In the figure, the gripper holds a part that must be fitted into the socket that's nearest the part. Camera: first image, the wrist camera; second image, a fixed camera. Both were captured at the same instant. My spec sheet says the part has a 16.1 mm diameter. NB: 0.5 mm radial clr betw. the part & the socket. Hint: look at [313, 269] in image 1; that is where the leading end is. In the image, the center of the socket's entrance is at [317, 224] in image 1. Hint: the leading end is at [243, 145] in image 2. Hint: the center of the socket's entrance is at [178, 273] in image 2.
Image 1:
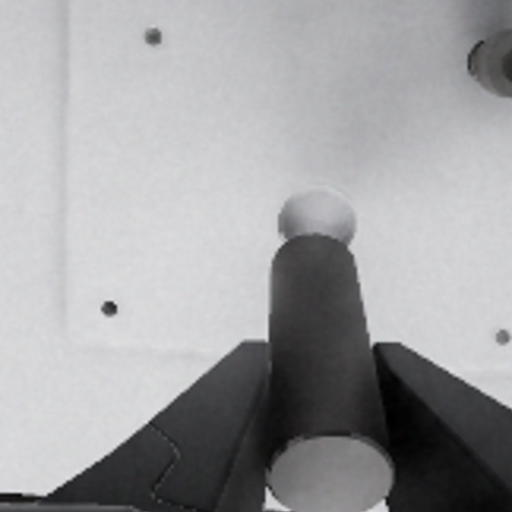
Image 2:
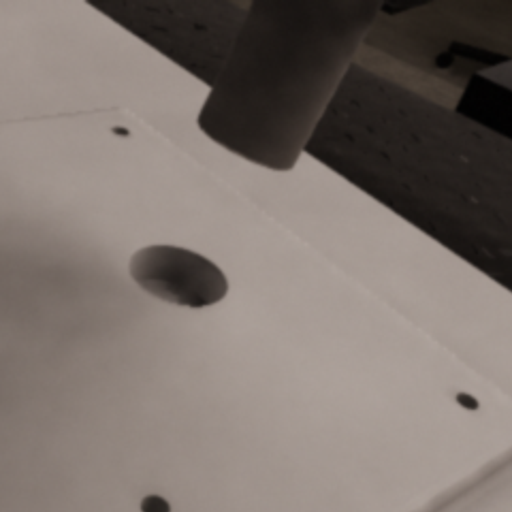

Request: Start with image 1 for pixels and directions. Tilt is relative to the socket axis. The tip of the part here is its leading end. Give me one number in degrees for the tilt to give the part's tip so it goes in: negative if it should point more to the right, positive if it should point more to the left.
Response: +4°
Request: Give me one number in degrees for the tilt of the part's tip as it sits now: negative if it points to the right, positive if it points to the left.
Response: -4°
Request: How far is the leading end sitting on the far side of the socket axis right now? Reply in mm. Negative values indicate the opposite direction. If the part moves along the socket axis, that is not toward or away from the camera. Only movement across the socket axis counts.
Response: +1
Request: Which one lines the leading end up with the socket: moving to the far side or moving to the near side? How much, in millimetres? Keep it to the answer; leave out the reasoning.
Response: 1 mm to the near side
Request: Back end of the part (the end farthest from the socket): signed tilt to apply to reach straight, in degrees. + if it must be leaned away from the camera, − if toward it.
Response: -13°
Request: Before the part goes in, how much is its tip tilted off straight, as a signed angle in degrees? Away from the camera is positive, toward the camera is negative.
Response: -13°
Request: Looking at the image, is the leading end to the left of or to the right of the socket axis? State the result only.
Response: Left
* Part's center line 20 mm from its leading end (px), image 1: [318, 335]
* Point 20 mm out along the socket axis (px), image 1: [325, 251]
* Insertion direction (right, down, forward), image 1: [0.00, -0.26, 0.97]
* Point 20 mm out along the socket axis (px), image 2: [213, 166]
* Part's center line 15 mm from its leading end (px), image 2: [293, 47]
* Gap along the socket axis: 24 mm
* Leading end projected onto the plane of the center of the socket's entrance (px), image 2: [197, 279]
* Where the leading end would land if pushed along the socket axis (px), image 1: [305, 234]
